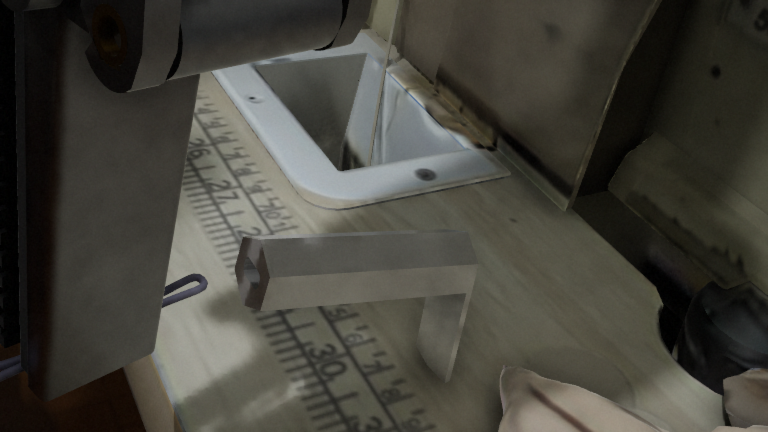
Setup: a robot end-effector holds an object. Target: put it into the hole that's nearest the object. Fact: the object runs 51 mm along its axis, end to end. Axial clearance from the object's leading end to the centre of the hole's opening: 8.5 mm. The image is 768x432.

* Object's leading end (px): [205, 278]
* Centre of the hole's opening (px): [251, 273]
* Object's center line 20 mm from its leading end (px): [114, 319]
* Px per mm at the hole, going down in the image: 5.1
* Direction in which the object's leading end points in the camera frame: [0.65, -0.31, 0.69]
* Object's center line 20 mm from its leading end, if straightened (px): [100, 285]
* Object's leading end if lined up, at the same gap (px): [210, 275]
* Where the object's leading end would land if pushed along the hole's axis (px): [245, 276]

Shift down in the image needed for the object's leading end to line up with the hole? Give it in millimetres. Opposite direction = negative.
-0.5

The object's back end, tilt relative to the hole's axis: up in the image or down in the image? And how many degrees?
18° down

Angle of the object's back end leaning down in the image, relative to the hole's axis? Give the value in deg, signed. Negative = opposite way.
18

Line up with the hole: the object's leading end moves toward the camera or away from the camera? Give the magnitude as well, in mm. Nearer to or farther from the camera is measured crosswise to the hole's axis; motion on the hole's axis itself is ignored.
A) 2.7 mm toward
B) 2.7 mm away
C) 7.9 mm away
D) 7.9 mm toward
A

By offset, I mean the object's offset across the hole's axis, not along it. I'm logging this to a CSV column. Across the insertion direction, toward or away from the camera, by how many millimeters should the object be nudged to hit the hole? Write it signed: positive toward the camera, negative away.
2.7

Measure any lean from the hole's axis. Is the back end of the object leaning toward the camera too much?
Yes
